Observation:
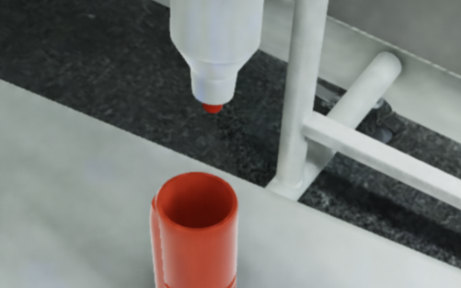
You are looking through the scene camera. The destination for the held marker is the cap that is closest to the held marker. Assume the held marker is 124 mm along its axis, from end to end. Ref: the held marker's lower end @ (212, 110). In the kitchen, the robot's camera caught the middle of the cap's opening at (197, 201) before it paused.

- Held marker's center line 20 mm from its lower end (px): (216, 15)
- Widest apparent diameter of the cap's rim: 72 px
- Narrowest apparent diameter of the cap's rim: 54 px
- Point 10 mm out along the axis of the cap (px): (196, 169)
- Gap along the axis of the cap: 31.6 mm
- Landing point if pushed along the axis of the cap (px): (210, 221)
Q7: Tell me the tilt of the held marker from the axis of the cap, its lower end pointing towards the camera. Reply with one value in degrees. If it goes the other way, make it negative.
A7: 4
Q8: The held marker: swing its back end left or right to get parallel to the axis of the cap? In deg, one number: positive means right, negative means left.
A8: -1
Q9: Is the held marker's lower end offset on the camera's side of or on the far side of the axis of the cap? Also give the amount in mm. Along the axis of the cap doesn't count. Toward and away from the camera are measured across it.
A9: Camera's side, 5.2 mm
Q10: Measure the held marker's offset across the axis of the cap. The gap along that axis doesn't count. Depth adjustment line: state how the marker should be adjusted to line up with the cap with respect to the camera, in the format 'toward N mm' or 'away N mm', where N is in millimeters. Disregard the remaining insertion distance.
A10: away 5.2 mm
